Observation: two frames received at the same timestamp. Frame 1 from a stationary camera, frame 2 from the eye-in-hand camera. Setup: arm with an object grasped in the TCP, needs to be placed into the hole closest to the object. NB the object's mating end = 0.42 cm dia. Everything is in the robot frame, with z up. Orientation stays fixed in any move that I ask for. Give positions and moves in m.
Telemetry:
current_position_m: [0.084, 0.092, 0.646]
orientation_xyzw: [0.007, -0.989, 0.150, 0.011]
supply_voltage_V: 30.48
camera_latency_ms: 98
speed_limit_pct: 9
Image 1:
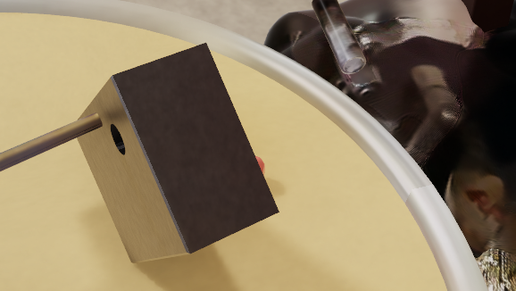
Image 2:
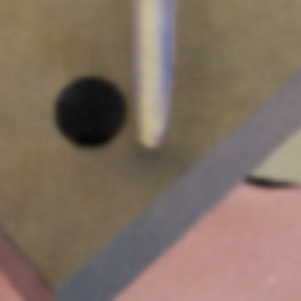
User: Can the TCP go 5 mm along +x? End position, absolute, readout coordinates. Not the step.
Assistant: [0.089, 0.092, 0.646]
